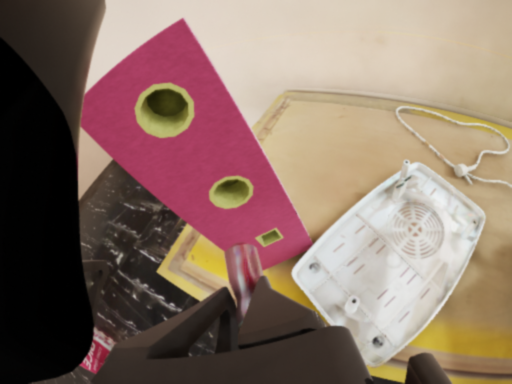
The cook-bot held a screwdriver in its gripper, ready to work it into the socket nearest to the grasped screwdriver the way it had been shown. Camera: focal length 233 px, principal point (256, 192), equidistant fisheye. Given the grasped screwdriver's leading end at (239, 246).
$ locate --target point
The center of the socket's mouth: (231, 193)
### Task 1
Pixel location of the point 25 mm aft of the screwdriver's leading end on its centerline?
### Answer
(247, 283)
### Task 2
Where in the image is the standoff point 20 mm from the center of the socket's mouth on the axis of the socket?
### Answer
(237, 214)
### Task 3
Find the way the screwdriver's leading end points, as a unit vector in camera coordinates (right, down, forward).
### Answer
[-0.22, -0.75, 0.62]
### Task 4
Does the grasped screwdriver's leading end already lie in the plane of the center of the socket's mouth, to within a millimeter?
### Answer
no
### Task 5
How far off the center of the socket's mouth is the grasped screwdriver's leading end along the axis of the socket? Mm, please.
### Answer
37.6 mm
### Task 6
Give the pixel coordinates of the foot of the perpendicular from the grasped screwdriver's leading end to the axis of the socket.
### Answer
(243, 236)
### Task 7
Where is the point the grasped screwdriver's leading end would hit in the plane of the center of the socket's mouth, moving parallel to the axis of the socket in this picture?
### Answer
(228, 203)
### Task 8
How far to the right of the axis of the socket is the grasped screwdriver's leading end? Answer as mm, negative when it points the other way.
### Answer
-3.9
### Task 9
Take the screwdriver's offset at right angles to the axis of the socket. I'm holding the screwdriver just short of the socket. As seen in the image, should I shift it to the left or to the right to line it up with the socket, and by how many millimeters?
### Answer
To the right, 3.9 mm
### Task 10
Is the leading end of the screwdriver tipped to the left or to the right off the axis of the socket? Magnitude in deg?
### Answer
right, 2°
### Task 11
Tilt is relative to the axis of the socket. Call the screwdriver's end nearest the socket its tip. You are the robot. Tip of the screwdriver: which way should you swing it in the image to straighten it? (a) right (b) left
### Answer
b
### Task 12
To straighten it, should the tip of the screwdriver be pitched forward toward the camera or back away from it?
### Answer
The tip should be pitched back away from the camera.
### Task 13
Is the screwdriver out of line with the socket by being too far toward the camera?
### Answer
No
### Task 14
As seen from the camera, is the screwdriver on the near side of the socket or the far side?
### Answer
far
